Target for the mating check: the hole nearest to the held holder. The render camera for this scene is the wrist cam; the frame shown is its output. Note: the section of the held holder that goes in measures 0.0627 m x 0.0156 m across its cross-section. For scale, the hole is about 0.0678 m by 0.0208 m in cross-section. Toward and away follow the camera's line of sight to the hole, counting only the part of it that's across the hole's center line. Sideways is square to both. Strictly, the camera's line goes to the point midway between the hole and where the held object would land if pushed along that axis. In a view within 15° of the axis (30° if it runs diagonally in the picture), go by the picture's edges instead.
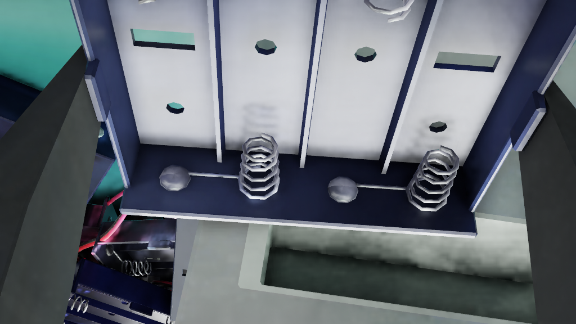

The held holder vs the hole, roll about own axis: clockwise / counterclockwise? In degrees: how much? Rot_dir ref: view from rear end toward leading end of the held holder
Counterclockwise, 4 degrees
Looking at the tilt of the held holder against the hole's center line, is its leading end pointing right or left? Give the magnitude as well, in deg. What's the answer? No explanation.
Right, 1 degree
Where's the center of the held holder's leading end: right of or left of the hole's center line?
Left
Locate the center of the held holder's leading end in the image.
(300, 191)
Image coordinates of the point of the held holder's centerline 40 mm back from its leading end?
(321, 30)
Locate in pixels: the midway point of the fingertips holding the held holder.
(315, 47)
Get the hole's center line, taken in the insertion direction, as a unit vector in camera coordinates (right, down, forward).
[-0.06, 0.56, 0.83]
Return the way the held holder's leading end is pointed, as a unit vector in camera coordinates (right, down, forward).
[-0.06, 0.57, 0.82]
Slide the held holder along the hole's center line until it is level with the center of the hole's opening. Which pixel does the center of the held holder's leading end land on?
(296, 217)
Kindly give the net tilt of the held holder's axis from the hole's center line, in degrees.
1 degree
